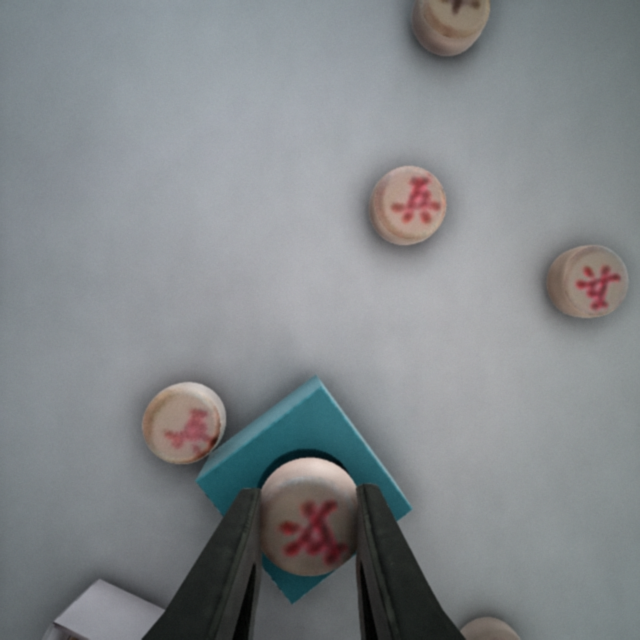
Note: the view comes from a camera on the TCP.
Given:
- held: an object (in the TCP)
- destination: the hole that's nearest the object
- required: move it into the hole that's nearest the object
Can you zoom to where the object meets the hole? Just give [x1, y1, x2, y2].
[190, 390, 410, 610]
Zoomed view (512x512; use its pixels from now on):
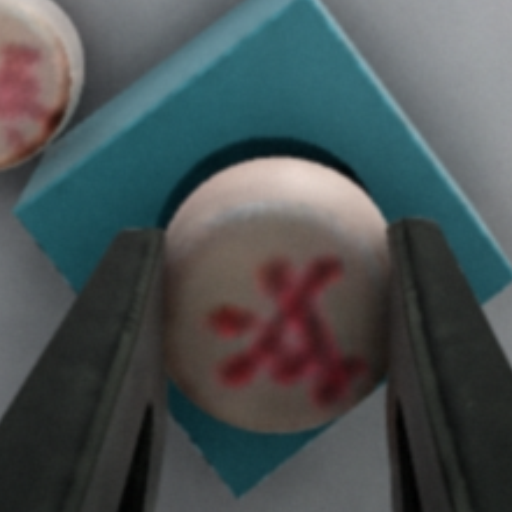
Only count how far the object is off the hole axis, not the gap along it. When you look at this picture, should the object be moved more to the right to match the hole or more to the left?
left
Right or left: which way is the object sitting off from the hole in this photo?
right
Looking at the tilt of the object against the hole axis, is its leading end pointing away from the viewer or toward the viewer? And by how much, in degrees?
5° toward
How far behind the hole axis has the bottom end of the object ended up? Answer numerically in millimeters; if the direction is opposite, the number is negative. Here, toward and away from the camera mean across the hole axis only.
-7
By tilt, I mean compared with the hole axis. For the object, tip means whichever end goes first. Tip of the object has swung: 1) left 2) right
2
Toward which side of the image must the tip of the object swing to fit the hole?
Left
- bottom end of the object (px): x=278, y=263
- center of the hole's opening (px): x=268, y=251
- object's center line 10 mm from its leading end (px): x=276, y=321
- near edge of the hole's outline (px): x=256, y=137
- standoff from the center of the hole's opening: 17 mm
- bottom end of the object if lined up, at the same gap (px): x=275, y=322
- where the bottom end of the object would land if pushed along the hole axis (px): x=271, y=200
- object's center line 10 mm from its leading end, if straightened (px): x=284, y=313
